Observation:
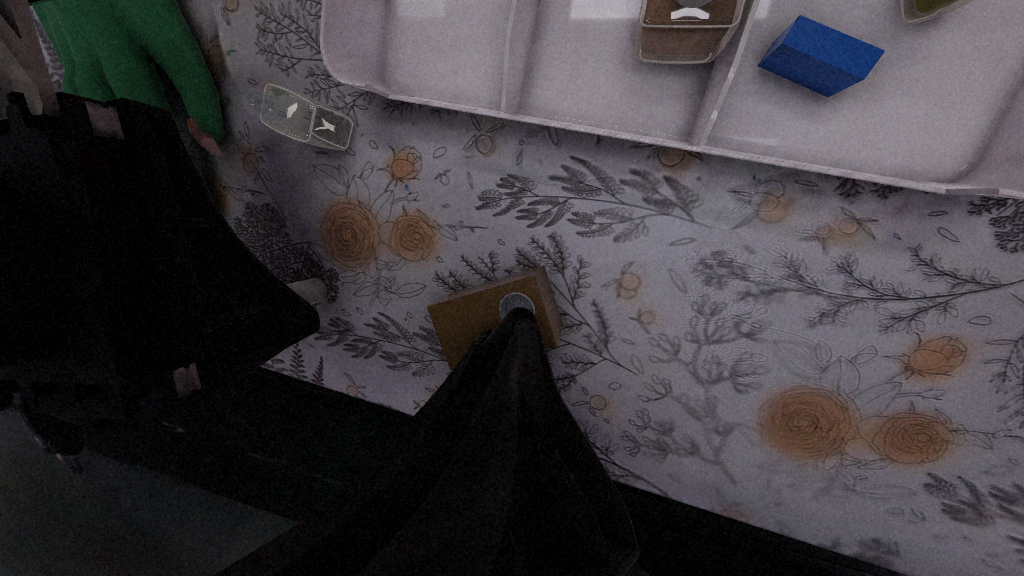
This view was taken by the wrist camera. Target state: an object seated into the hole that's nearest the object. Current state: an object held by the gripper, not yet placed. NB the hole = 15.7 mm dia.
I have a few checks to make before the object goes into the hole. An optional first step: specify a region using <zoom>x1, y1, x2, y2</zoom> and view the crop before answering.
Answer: <zoom>430, 250, 550, 370</zoom>
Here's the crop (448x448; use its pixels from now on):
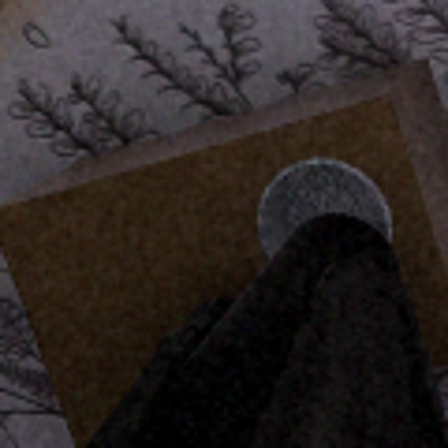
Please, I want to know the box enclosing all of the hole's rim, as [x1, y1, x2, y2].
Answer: [262, 164, 386, 286]
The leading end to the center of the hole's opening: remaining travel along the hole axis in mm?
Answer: 0.9 mm
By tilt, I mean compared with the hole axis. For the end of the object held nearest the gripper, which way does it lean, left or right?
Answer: left
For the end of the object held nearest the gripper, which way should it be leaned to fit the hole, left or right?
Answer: right
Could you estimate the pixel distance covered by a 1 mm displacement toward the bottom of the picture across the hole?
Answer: 7.8
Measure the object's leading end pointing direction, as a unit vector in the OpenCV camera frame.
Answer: [0.30, -0.31, 0.90]
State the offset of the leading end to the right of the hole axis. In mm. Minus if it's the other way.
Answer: 2.4
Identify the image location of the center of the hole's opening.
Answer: [323, 226]
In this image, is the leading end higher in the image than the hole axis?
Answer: no
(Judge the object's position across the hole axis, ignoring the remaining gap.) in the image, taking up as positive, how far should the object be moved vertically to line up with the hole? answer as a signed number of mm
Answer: +5.2 mm
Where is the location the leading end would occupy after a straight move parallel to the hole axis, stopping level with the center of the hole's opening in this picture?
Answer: [342, 267]
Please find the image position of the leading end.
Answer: [341, 269]
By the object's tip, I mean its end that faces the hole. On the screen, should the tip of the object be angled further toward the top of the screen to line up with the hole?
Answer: No
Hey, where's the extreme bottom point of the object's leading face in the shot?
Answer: [342, 325]
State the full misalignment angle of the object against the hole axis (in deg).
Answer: 7
